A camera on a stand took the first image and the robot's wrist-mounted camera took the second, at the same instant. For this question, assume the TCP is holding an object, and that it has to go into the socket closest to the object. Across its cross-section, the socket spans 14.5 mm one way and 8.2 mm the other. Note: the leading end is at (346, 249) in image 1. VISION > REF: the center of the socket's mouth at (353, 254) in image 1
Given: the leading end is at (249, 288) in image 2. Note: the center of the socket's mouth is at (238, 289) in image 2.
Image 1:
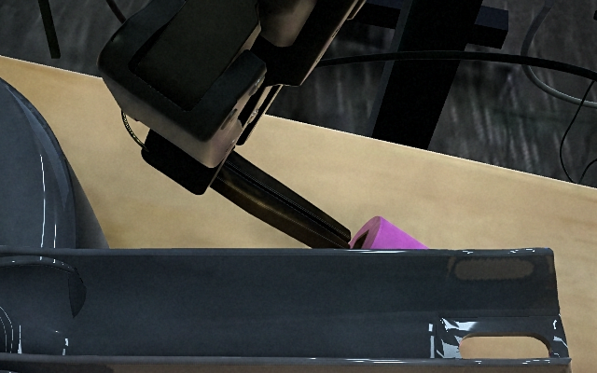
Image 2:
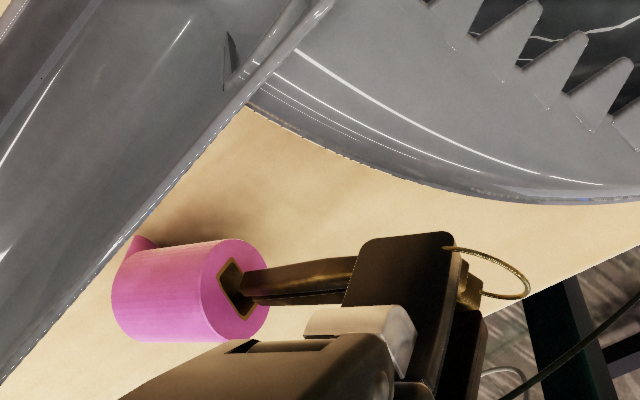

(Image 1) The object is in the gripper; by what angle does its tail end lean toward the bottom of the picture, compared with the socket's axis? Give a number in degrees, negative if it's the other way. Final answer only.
-1
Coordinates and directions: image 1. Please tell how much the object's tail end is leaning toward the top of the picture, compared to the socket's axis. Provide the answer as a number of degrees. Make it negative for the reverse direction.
1
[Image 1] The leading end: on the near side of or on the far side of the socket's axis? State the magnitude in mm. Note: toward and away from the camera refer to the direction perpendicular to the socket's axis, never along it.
far side, 2.3 mm
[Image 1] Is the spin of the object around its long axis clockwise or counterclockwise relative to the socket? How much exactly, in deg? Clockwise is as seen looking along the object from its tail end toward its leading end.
counterclockwise, 19°
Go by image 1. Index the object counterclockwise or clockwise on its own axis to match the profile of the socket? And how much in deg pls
clockwise, 19°
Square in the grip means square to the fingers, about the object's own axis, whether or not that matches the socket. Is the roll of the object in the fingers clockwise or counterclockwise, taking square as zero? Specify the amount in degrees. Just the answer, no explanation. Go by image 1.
counterclockwise, 14°
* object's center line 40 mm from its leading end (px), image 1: (237, 176)
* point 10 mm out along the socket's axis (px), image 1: (326, 237)
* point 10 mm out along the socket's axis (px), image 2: (265, 287)
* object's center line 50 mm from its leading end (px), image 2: (406, 280)
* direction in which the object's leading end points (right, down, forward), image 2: [-0.79, 0.12, 0.60]
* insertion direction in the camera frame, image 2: [-0.80, 0.13, 0.59]
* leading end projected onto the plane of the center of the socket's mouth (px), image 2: (243, 288)
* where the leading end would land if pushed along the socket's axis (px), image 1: (352, 253)
